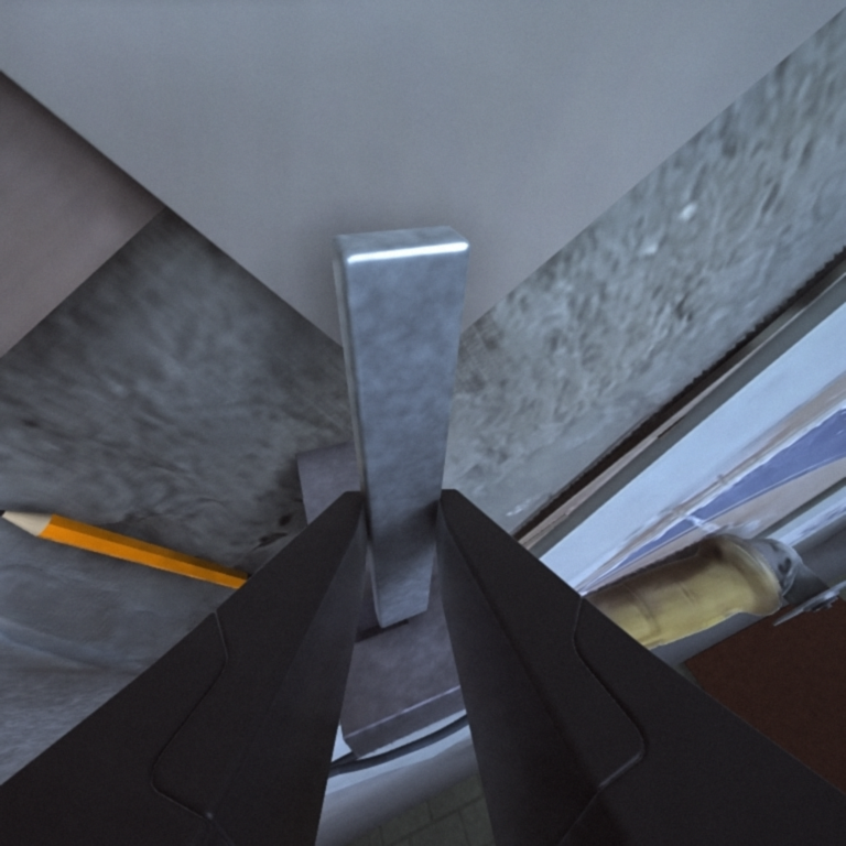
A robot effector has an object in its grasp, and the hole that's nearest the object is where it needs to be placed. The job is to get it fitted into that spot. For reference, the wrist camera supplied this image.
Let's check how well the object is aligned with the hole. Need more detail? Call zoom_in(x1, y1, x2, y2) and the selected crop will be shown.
zoom_in(300, 520, 480, 700)
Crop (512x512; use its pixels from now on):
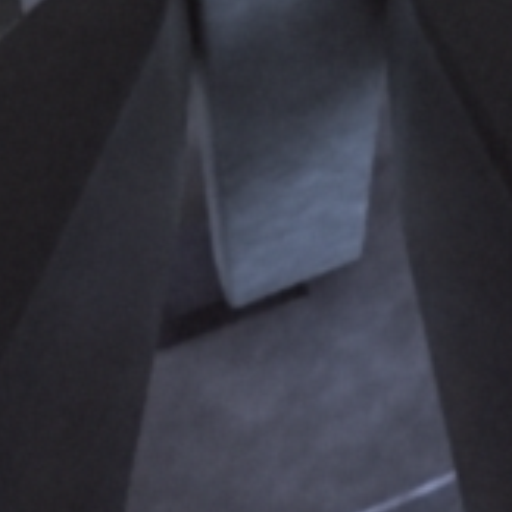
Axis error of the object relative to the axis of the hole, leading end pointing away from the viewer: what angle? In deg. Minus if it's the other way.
+1
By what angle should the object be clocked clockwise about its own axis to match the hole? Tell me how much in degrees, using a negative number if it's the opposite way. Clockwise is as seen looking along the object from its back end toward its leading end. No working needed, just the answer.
+1
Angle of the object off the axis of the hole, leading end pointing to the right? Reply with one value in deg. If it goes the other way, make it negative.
-1
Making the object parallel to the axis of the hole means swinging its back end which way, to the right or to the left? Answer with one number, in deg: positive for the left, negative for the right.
+1
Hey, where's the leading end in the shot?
(288, 255)
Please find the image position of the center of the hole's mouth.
(226, 266)
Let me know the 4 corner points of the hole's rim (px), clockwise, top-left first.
(124, 248), (297, 186), (330, 285), (147, 356)
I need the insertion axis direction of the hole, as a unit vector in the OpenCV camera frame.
[-0.01, 0.73, 0.69]
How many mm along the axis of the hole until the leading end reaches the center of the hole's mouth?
2.2 mm
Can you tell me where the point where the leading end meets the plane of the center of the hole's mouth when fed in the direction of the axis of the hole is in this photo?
(288, 264)
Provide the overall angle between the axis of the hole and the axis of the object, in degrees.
2
